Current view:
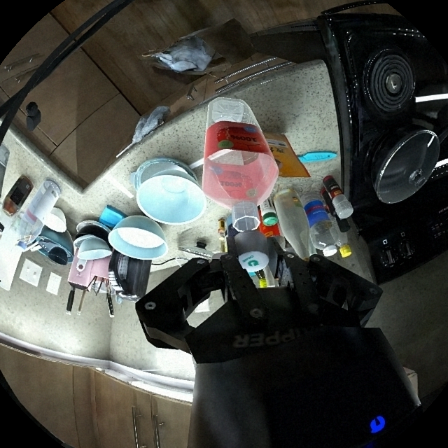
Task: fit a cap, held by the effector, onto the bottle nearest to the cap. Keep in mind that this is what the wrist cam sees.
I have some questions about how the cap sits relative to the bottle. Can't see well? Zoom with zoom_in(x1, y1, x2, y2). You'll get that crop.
zoom_in(190, 180, 290, 280)
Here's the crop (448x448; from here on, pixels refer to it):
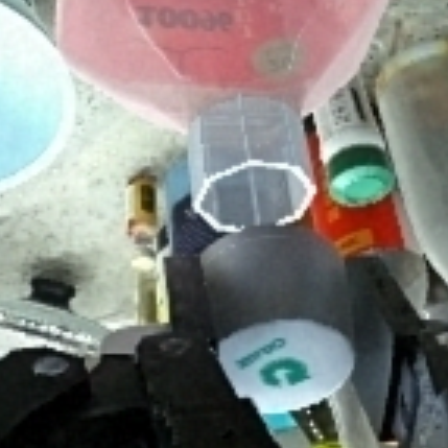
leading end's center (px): (267, 280)
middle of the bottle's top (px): (254, 198)
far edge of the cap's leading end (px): (274, 331)
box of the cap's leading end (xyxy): [187, 222, 345, 331]
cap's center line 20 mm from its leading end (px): (278, 356)
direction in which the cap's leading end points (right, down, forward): [-0.01, -0.65, 0.76]
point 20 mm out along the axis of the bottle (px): (265, 276)
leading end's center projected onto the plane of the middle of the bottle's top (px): (255, 199)
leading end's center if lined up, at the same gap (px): (266, 280)
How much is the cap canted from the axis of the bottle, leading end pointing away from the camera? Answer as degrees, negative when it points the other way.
13
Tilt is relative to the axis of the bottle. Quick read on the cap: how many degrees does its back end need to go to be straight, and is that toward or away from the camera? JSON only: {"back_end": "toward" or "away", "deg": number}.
{"back_end": "away", "deg": 13}
